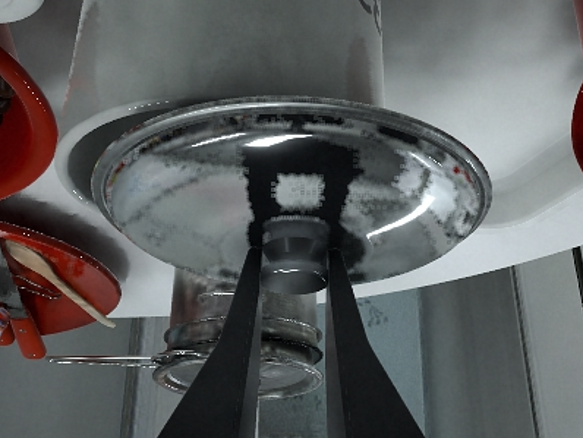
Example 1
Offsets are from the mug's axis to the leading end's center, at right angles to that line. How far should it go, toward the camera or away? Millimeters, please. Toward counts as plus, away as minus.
-5 mm
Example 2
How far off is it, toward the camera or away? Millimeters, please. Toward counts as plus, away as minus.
+5 mm
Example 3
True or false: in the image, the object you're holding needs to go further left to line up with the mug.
True
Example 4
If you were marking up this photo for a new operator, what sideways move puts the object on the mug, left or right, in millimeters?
Left, 17 mm
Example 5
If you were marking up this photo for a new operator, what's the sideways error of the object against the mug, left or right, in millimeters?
Right, 17 mm
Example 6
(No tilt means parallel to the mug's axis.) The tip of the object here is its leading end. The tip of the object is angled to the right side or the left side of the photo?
It is angled to the right side.
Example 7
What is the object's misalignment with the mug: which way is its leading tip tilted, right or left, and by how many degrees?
Right, 2 degrees
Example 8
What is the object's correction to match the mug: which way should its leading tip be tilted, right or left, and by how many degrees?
Left, 2 degrees
